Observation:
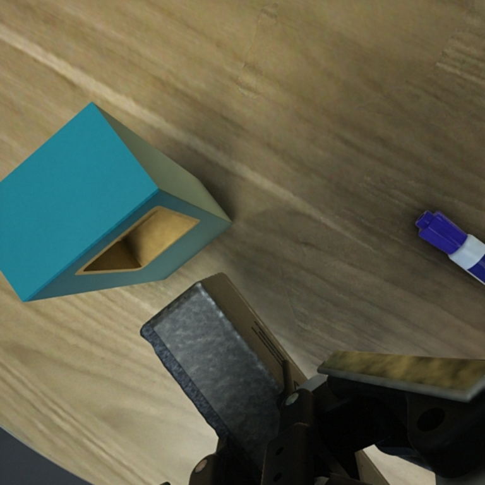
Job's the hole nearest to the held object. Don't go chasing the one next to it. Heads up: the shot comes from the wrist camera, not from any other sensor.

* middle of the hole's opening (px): [147, 243]
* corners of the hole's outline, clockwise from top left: [79, 272], [155, 209], [196, 222], [140, 268]
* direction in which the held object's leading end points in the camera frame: [-0.62, -0.78, 0.08]
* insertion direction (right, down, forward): [-0.61, -0.78, 0.12]
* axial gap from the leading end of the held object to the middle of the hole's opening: 25.9 mm
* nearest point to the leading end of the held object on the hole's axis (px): [184, 294]
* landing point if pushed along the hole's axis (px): [148, 247]

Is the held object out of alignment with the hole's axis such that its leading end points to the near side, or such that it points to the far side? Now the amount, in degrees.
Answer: near side, 2°

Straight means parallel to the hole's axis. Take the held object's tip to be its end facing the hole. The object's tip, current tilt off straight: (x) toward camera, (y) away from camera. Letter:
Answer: x

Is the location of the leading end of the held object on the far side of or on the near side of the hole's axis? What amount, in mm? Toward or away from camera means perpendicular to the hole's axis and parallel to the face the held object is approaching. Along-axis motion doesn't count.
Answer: far side, 6.4 mm

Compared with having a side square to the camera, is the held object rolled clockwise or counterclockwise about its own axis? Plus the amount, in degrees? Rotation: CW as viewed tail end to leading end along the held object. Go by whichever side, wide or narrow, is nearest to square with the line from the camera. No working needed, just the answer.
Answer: counterclockwise, 17°
